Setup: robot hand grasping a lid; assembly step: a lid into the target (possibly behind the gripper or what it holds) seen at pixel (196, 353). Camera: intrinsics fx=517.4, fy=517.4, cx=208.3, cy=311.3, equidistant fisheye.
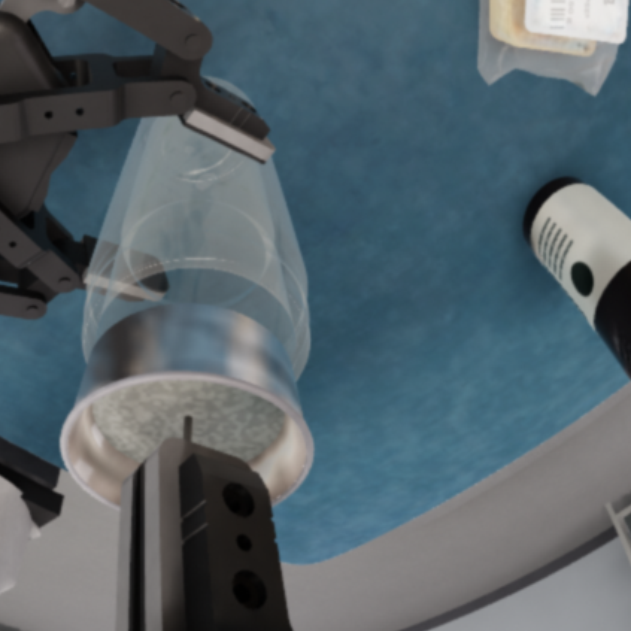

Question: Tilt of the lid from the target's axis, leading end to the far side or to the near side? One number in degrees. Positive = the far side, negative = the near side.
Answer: 0
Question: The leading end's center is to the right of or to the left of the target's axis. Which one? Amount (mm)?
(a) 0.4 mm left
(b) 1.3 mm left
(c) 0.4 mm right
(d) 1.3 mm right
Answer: b
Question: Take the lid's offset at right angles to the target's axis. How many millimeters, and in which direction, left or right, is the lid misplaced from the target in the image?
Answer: 1.3 mm, left
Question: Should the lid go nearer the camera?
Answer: No
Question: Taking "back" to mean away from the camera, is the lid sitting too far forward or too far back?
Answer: too far forward
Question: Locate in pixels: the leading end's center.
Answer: [189, 386]
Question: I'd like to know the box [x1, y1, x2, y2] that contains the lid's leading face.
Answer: [87, 302, 293, 449]
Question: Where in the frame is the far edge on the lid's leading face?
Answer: [188, 449]
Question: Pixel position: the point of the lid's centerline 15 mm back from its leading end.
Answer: [187, 437]
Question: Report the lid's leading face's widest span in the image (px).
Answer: 207 px
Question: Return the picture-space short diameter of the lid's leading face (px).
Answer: 146 px
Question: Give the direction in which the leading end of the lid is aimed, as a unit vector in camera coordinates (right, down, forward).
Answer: [0.01, -0.61, 0.79]
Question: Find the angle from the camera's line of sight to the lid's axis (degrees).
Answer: 46°
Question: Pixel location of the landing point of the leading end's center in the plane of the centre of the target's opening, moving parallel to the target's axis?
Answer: [192, 330]
